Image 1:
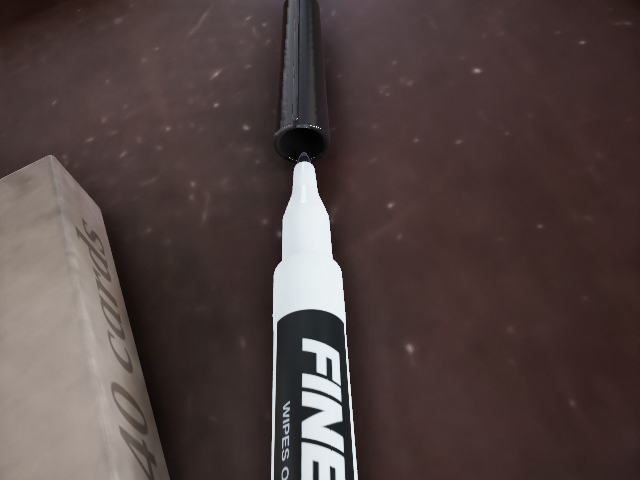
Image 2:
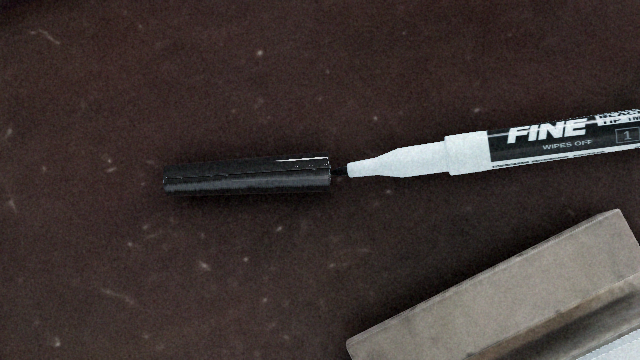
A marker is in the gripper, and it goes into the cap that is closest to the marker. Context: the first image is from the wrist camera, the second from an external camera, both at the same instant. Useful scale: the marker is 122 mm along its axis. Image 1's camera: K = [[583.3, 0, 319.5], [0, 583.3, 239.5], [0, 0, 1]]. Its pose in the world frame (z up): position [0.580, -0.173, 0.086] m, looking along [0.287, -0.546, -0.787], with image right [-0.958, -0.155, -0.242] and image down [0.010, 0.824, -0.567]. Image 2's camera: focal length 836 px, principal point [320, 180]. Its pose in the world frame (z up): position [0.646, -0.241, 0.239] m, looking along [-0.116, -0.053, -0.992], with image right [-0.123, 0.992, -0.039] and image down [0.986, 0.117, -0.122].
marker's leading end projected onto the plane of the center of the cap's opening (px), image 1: [303, 153]
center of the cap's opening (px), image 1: [301, 145]
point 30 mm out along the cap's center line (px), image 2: [436, 165]
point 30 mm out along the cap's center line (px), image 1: [302, 273]
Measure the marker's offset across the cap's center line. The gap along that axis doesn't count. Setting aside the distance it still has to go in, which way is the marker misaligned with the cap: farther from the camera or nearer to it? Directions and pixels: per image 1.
Farther
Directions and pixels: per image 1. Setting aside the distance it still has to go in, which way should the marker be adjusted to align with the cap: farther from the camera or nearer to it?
Nearer
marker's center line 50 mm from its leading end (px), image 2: [508, 146]
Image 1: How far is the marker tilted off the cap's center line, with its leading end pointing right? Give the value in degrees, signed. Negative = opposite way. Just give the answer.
-0.9
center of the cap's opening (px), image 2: [329, 171]
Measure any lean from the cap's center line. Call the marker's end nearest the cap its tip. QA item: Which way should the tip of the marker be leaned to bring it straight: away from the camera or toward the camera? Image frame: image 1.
The tip should be leaned 10.6° toward the camera.
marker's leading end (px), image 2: [330, 173]
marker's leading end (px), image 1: [303, 153]
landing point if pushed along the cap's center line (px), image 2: [329, 173]
